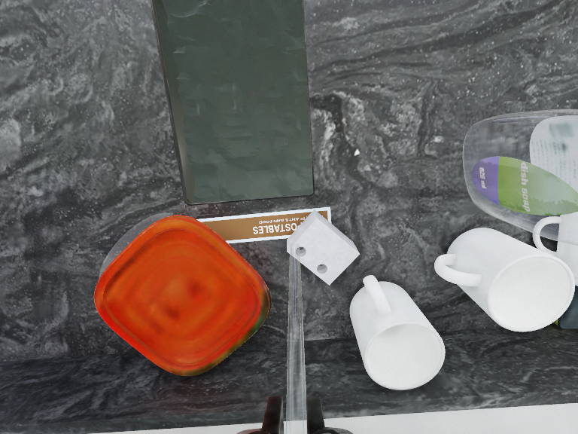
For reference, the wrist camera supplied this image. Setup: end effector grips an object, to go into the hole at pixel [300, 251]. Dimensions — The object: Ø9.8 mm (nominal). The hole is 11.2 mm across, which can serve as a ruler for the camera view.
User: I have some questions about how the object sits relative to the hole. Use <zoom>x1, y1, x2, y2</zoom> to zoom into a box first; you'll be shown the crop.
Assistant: <zoom>240, 200, 340, 300</zoom>
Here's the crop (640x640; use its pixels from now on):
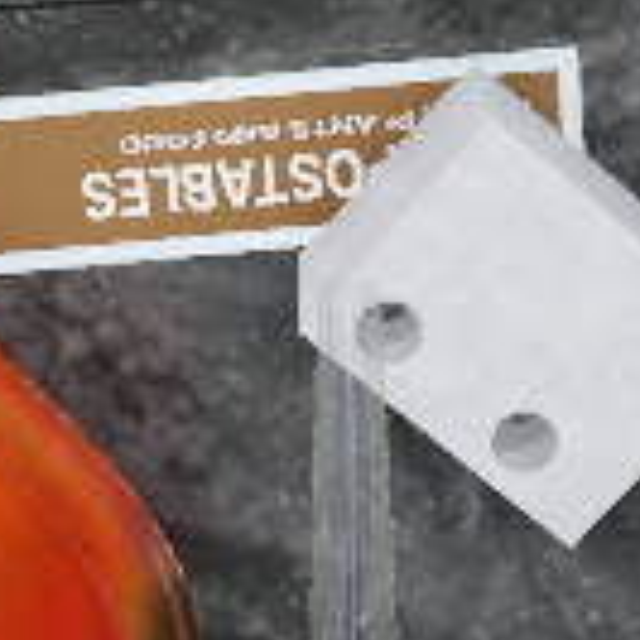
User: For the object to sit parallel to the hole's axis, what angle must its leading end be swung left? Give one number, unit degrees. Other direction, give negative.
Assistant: 1
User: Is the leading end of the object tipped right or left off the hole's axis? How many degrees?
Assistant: 1 degree right
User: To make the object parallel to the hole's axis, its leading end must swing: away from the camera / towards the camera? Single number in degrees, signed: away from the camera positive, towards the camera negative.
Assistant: 5
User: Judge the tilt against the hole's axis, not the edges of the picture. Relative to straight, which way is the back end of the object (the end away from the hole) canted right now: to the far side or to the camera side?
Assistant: Far side
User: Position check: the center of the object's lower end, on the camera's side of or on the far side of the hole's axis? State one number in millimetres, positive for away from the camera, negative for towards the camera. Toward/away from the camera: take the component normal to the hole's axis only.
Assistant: -8.8
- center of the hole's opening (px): (388, 332)
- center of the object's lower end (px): (349, 293)
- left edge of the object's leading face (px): (318, 295)
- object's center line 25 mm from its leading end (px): (350, 365)
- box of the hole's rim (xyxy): [354, 300, 422, 364]
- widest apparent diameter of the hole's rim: 69 px
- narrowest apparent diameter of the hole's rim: 64 px
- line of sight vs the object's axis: 25 degrees
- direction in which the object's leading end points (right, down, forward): [0.01, -0.34, 0.94]
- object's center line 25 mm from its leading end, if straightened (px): (351, 352)
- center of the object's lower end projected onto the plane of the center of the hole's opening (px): (349, 284)
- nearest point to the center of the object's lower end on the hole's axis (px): (389, 342)
